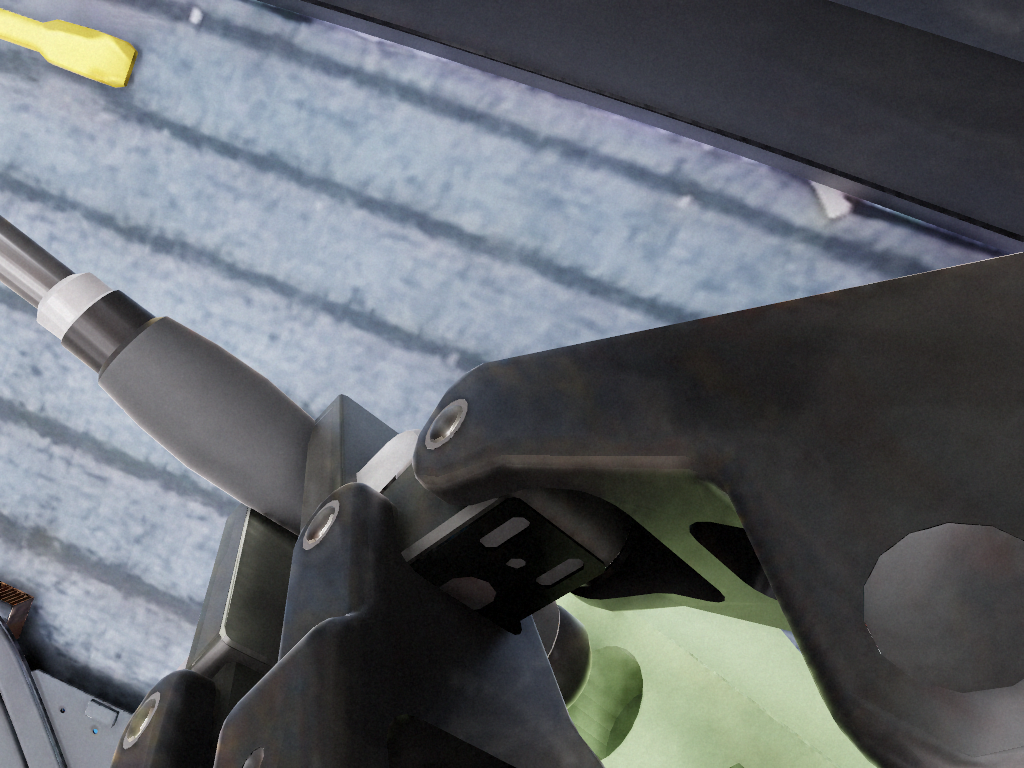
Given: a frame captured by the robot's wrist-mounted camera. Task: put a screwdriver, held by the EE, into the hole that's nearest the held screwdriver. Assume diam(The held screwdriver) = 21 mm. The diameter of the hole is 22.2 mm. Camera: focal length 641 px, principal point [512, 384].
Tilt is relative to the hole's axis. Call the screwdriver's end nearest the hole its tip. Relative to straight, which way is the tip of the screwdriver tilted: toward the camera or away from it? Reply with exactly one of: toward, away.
toward
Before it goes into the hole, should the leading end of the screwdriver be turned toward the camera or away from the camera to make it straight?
away
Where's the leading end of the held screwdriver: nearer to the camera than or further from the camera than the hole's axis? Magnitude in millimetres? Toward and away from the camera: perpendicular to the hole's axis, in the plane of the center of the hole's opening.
further, 7.7 mm
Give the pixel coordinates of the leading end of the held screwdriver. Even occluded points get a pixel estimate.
[567, 680]
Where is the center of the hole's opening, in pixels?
[595, 702]
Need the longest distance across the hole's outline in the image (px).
128 px
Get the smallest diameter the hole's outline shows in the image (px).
82 px
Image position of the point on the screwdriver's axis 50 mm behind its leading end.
[371, 531]
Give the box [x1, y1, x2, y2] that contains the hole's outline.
[551, 646, 643, 766]
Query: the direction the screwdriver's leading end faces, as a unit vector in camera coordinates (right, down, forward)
[0.71, 0.65, 0.27]
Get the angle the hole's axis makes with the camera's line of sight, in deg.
50°
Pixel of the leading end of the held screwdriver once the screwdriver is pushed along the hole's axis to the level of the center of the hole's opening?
[574, 685]
